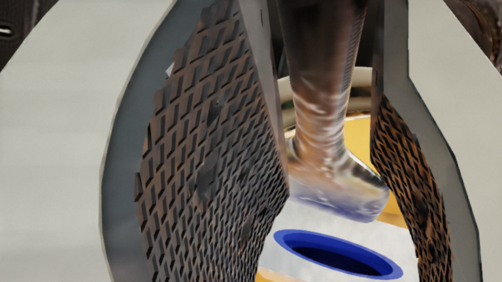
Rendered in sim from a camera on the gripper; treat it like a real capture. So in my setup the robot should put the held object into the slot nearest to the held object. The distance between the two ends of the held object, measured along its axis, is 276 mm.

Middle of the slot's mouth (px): (336, 254)
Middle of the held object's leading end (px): (319, 210)
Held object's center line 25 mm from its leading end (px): (319, 194)
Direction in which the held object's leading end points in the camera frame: [0.11, 0.32, 0.94]
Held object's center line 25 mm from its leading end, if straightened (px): (318, 193)
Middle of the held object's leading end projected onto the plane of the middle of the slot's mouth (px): (320, 227)
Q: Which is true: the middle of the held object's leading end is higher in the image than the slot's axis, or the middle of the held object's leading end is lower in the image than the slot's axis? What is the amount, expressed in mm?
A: Higher, 10.7 mm
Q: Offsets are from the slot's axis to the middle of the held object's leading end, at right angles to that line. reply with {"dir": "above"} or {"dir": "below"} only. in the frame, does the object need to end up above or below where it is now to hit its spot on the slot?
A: {"dir": "below"}
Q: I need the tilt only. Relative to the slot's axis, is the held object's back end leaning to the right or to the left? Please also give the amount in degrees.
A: Right, 1 degree
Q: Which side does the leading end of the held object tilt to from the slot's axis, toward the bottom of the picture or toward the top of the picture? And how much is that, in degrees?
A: 0 degrees
